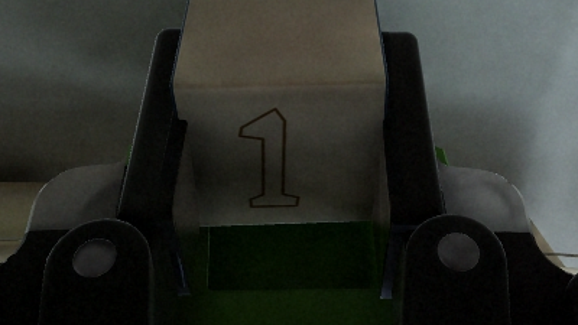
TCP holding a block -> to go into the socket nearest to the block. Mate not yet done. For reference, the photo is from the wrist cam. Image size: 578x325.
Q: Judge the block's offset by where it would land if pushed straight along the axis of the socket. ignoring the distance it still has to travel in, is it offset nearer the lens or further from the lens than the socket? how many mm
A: further from the lens, 4.2 mm

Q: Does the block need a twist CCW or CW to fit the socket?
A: It needs a 3° twist CCW.

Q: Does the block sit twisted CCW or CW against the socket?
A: It sits twisted 3° CW.

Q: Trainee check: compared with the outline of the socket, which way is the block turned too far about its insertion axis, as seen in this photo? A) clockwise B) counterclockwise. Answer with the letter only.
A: A

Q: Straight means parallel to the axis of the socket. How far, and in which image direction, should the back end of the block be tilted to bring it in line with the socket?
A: 7° to the right

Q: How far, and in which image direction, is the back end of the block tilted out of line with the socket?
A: 7° to the left

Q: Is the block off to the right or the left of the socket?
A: It's off to the left.

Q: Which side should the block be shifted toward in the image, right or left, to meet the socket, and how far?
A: Right, 2.8 mm

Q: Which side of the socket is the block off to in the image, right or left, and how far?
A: Left, 2.8 mm
